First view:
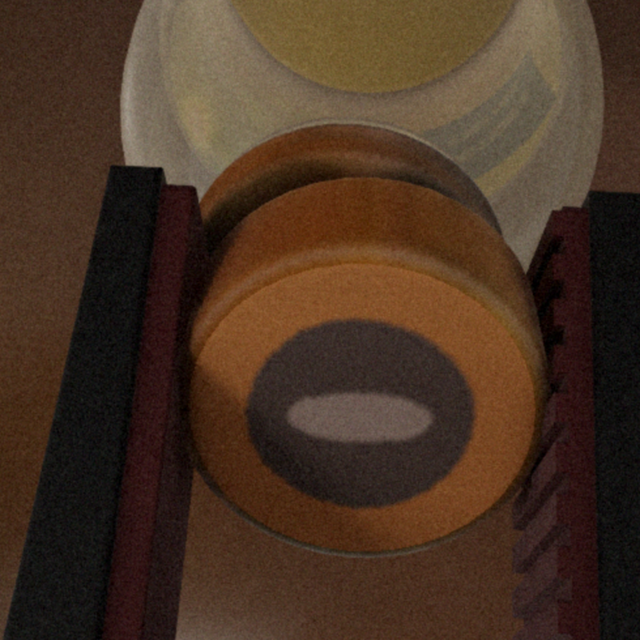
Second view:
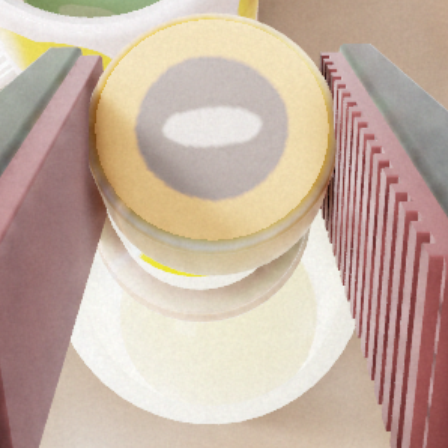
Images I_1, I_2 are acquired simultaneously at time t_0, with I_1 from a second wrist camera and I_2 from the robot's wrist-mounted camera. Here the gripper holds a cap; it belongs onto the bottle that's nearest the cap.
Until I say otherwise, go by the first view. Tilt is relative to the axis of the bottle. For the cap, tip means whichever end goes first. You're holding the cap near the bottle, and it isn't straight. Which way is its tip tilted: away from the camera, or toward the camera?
away

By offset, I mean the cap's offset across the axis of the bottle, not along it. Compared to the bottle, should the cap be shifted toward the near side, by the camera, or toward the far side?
Toward the far side, 3.2 mm.

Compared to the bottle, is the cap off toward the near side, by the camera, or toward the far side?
Toward the near side, 3.2 mm.

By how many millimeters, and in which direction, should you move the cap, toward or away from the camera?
3.2 mm away from the camera

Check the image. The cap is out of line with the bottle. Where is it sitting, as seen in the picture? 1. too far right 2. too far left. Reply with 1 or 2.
1

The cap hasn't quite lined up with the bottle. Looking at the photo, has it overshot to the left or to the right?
It has overshot to the right.
